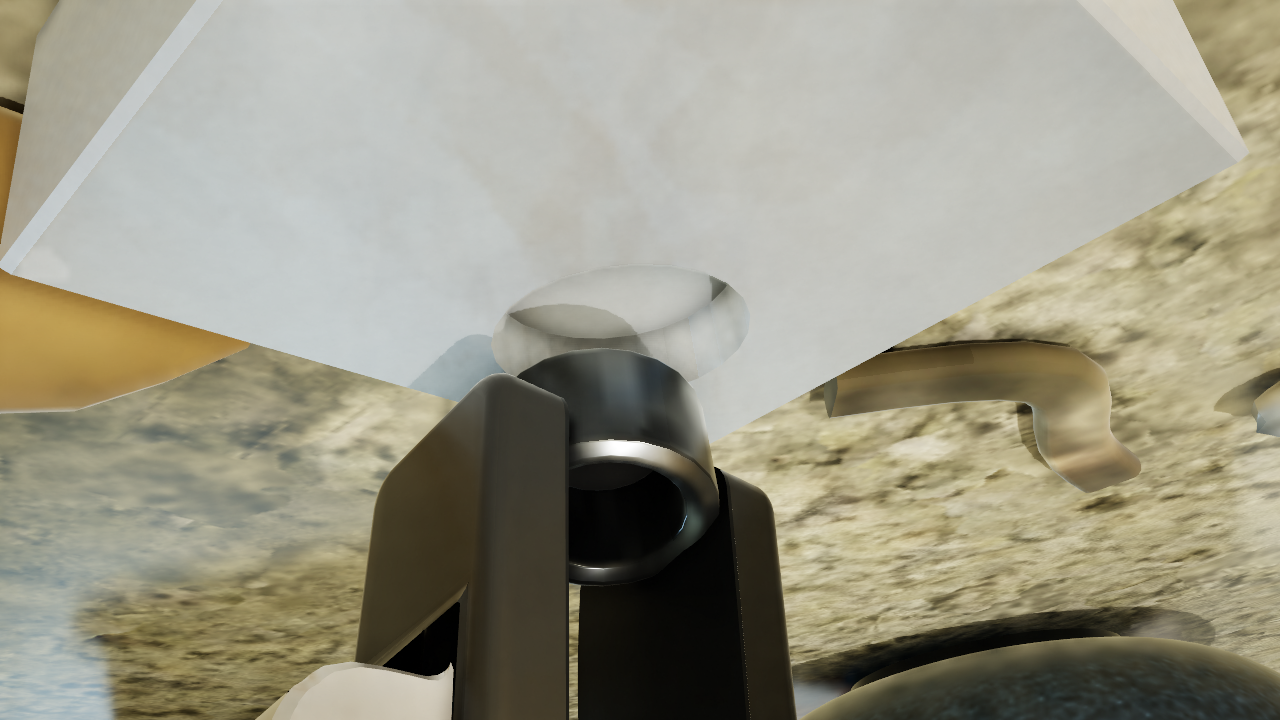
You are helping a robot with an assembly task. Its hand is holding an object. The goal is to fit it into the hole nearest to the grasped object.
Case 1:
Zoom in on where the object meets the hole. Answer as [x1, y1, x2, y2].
[240, 70, 860, 690]
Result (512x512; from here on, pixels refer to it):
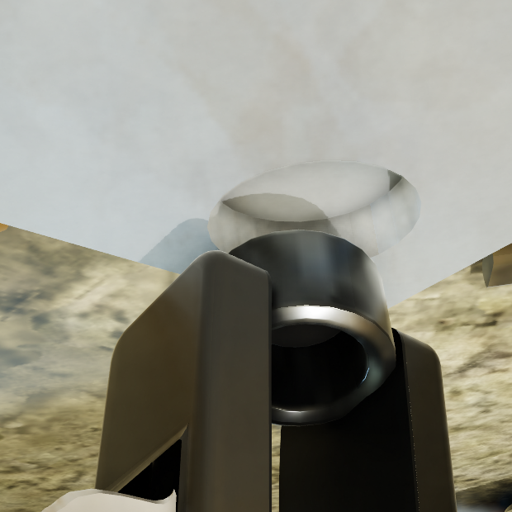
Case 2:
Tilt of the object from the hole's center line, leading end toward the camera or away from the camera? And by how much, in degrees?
18° away
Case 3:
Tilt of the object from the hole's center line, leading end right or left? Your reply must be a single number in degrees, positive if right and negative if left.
+1
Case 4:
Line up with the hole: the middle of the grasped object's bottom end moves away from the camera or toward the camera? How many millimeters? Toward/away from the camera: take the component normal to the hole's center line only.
5.8 mm toward
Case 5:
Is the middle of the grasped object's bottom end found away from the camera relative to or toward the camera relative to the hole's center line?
away
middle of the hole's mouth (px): [315, 221]
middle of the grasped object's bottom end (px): [295, 291]
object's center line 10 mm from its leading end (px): [302, 360]
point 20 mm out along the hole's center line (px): [340, 391]
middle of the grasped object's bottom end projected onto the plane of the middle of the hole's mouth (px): [289, 250]
